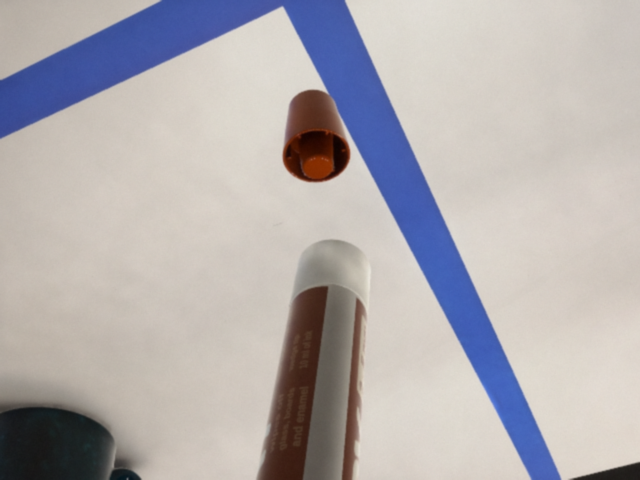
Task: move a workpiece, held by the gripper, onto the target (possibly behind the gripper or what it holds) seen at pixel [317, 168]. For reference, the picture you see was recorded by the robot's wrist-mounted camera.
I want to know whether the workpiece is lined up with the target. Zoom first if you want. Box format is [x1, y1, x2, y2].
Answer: [220, 60, 550, 390]
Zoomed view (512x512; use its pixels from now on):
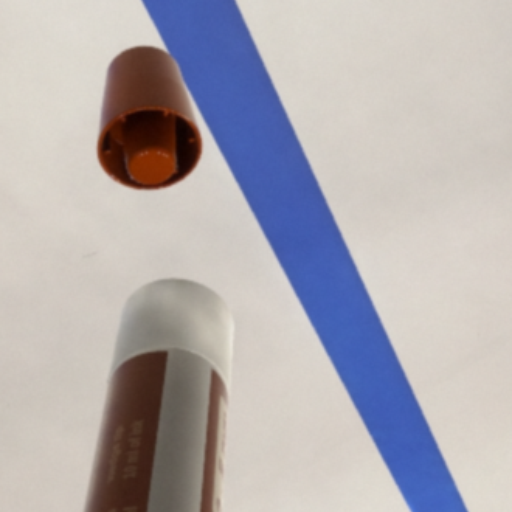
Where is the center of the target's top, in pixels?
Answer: (151,168)
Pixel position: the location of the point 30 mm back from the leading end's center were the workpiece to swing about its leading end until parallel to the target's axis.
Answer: (192,484)
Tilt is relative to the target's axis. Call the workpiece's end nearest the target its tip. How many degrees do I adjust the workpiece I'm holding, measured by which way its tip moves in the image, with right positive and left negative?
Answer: -8°
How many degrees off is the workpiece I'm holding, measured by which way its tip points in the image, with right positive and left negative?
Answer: 8°
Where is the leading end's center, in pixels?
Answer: (176,323)
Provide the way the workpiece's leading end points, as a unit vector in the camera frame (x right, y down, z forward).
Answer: [0.09, -0.58, 0.81]
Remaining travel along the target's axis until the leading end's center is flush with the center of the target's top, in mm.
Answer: 35.6 mm
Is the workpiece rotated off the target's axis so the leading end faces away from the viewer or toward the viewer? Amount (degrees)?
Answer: Away, 9 degrees
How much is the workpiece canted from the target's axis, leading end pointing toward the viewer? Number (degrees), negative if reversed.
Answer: -9
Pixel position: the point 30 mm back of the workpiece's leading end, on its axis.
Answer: (159,462)
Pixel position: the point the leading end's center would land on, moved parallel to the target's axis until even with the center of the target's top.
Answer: (162,177)
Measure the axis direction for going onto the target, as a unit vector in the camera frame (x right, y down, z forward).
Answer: [-0.06, -0.70, 0.71]
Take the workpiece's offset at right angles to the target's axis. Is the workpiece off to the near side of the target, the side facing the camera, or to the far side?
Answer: far
